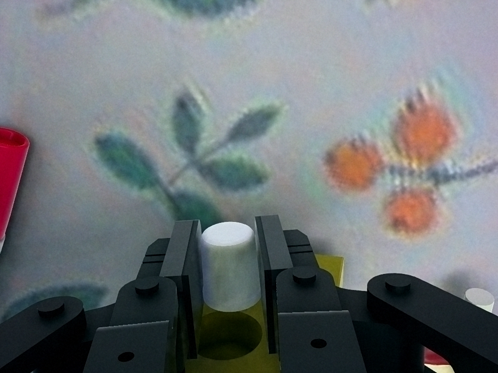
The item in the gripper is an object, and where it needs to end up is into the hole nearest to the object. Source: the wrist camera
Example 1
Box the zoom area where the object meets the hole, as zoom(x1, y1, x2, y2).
zoom(150, 170, 350, 370)
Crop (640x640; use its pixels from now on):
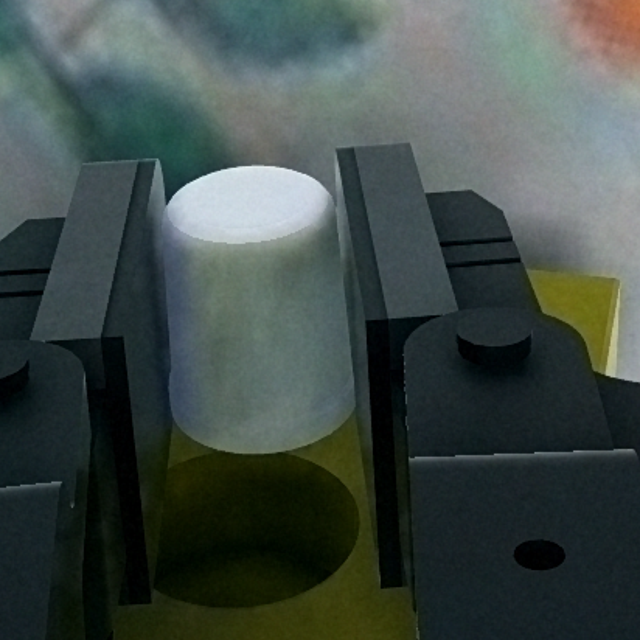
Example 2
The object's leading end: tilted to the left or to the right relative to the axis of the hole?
Right
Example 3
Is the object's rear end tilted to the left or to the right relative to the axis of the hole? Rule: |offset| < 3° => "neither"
neither
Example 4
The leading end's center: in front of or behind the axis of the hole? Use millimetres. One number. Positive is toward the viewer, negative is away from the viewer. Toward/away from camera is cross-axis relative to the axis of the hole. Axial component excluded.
-3.2
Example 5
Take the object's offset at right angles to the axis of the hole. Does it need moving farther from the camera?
No.
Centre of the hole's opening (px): [239, 523]
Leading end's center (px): [264, 398]
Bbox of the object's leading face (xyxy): [171, 346, 357, 455]
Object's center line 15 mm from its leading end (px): [251, 249]
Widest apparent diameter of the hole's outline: 241 px
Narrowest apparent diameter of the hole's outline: 157 px
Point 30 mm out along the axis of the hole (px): [222, 229]
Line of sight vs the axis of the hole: 50.9°
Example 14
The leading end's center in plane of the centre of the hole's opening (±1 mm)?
No
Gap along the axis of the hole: 10.9 mm
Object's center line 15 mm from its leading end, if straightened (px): [257, 250]
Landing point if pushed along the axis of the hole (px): [269, 498]
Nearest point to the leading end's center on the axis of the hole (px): [233, 422]
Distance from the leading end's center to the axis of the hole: 4.3 mm
